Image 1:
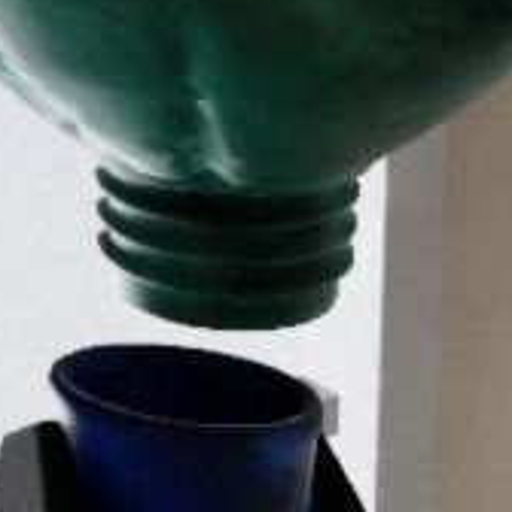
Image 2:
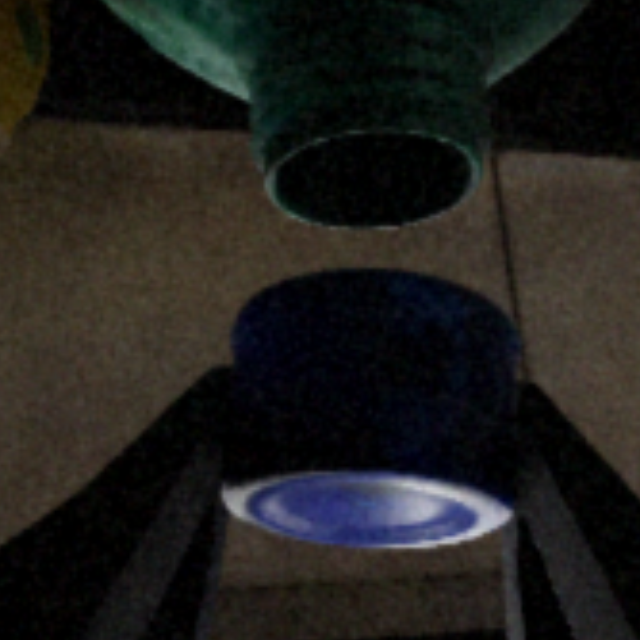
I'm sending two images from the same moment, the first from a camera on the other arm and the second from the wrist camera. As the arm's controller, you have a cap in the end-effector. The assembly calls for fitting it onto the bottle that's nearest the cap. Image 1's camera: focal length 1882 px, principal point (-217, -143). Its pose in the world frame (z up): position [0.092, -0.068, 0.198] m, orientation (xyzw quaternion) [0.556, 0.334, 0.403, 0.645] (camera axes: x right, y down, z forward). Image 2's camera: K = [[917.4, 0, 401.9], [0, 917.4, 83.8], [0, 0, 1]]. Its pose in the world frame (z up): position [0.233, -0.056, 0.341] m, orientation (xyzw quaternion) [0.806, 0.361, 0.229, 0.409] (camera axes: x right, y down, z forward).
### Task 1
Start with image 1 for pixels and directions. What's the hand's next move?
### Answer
Tilt the cap's tail end 3 deg to the right and 8 deg away from the viewer, pivoting on its leading end. Shift the cap 4.5 mm to the right and 7.4 mm toward the viewer. Then guide it straight on.
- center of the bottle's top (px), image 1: (222, 287)
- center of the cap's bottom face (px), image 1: (184, 383)
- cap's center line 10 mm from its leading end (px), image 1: (178, 459)
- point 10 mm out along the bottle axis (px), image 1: (221, 364)
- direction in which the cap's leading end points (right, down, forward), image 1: [0.07, -1.00, -0.04]
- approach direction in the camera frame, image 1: [-0.02, -0.99, -0.16]
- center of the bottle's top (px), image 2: (374, 183)
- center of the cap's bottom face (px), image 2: (376, 335)
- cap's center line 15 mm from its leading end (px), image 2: (370, 462)
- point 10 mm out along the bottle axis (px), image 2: (379, 259)
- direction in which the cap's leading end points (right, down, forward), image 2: [0.03, -0.77, 0.64]
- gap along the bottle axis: 16.1 mm
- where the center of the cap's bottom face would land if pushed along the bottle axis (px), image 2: (369, 215)
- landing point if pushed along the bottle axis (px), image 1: (186, 263)
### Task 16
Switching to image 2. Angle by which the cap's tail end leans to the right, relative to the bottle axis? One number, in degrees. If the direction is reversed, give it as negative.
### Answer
-6
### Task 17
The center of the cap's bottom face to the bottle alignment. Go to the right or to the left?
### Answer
right
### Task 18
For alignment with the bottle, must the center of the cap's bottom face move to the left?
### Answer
no
